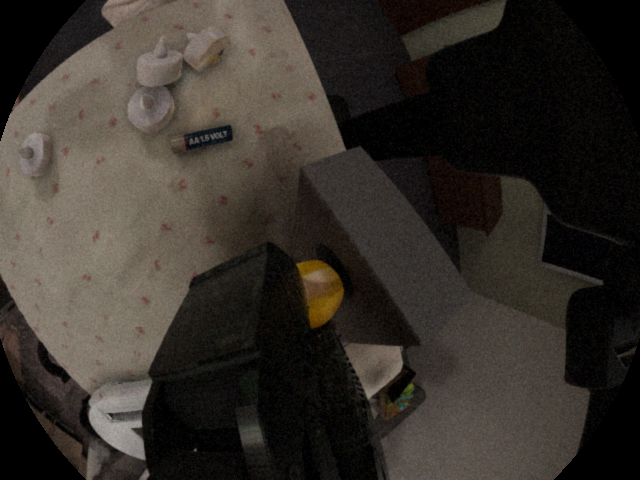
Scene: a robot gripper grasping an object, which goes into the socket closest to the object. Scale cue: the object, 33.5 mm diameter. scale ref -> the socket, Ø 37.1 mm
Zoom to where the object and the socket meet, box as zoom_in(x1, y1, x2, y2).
zoom_in(280, 210, 420, 350)
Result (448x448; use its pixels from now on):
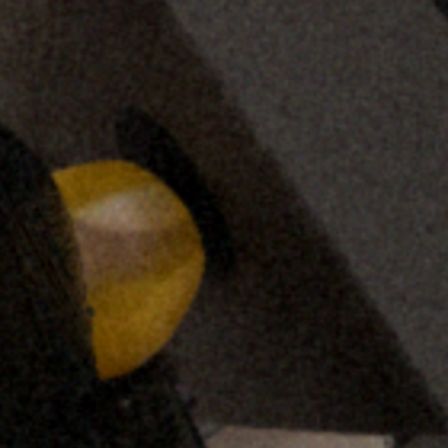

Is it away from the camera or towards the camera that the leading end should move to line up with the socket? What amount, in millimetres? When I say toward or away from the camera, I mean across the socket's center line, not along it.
10 mm away
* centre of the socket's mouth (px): (171, 199)
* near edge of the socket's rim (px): (203, 179)
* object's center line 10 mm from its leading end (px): (125, 243)
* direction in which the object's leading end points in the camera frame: [0.78, -0.53, 0.33]
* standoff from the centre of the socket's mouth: 4 mm
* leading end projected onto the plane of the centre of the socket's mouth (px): (192, 196)
